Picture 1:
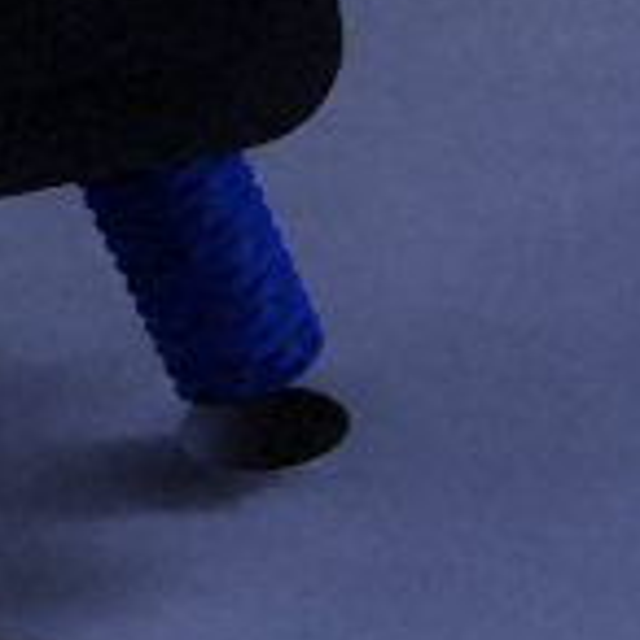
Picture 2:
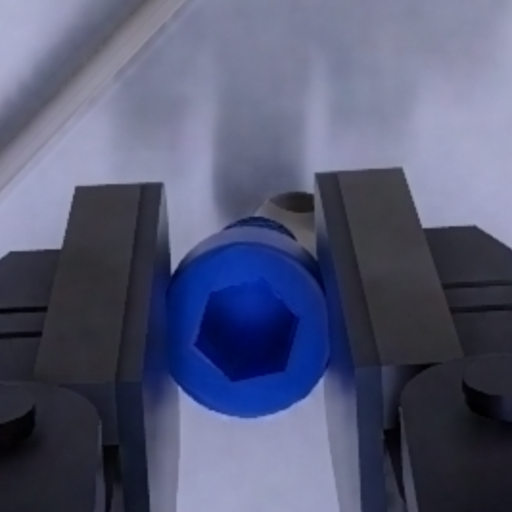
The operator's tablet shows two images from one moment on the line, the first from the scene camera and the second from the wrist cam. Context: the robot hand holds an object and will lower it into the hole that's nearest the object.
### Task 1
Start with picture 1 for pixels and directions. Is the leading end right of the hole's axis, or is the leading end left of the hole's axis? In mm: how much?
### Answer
0 mm

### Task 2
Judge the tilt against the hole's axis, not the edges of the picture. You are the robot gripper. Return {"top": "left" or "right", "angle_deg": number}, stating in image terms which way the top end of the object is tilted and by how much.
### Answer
{"top": "left", "angle_deg": 18}

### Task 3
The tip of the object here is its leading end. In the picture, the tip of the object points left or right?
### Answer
right

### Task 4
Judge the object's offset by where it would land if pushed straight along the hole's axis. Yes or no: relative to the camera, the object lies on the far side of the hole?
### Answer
No

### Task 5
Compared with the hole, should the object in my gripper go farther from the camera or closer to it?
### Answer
It should go farther from the camera.
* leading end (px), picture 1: [252, 366]
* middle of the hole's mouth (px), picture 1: [263, 425]
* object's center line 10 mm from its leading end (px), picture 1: [177, 205]
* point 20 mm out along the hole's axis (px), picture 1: [237, 82]
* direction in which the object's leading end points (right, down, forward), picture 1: [0.36, 0.80, 0.48]
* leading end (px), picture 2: [255, 263]
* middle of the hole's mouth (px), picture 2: [298, 239]
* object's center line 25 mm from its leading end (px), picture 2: [246, 323]
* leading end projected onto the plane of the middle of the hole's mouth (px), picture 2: [258, 233]
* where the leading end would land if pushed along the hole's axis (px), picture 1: [259, 459]
